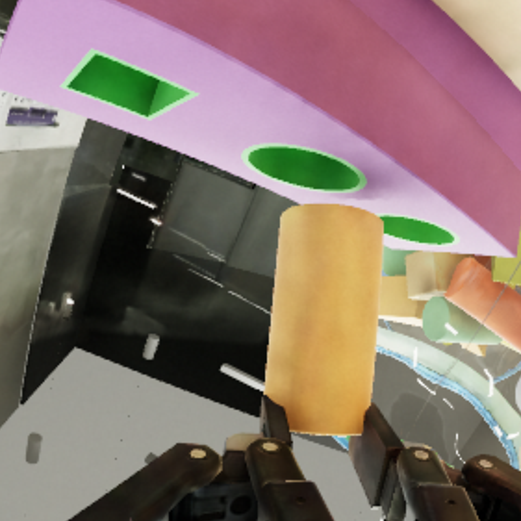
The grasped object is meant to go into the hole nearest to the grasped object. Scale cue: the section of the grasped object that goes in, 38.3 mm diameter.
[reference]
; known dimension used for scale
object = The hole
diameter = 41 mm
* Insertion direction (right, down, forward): [0.22, -0.97, -0.05]
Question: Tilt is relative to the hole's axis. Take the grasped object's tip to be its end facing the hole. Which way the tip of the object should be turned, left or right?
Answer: It should be turned to the right.
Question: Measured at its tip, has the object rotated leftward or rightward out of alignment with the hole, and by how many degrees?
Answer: Leftward, 8°
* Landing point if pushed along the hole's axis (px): [339, 184]
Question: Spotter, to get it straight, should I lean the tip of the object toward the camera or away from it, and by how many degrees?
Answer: Toward the camera, 4°
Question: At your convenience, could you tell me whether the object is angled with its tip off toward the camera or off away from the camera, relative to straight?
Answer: Away
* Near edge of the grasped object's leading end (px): [337, 202]
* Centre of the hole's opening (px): [303, 170]
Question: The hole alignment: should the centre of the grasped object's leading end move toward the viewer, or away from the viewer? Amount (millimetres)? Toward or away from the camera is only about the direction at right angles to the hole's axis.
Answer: 6.7 mm toward
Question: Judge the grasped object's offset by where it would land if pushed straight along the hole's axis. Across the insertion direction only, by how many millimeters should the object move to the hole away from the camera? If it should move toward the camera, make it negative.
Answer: -6.7 mm
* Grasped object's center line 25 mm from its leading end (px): [328, 286]
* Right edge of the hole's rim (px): [359, 183]
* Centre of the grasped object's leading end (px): [332, 219]
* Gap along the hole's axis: 14.0 mm
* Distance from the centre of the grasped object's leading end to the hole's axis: 15.5 mm
